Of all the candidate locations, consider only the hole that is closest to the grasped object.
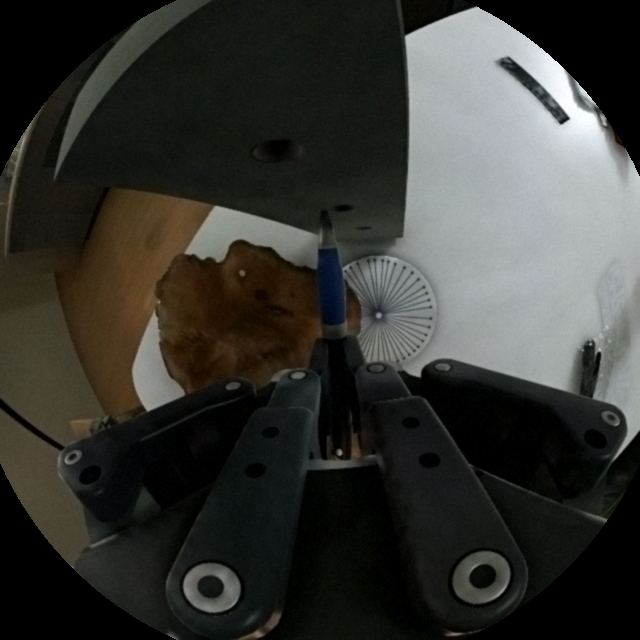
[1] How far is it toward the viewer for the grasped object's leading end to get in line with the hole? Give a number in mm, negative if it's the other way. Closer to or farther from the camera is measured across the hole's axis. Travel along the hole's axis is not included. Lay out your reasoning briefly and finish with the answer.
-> Leading end at [324, 210], hole at [343, 208]
Gap along the axis ≈ 1.4 mm
Pushed straight in, it lands at [323, 207]
Its miss has a component of 2.5 px toward the viewer
Scale that way ≈ 0.62 px/mm
Offset = 2.5 / 0.62 = 4.0 mm
Answer: -4.0

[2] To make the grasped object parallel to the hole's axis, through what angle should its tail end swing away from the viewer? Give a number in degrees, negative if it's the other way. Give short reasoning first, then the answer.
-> If it were straight, the grasped object would be seen about 76° from end-on
It's seen about 83° from end-on
Its tail end leans 83 - 76 = 7° away from the viewer, so its leading end points toward the viewer
Answer: -7
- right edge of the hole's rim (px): [355, 207]
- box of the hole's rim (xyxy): [331, 205, 355, 211]
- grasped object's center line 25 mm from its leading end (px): [329, 273]
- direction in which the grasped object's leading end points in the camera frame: [-0.09, -0.94, -0.32]
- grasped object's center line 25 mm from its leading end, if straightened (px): [329, 274]
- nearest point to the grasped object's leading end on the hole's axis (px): [343, 211]
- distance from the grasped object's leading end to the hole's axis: 8.5 mm
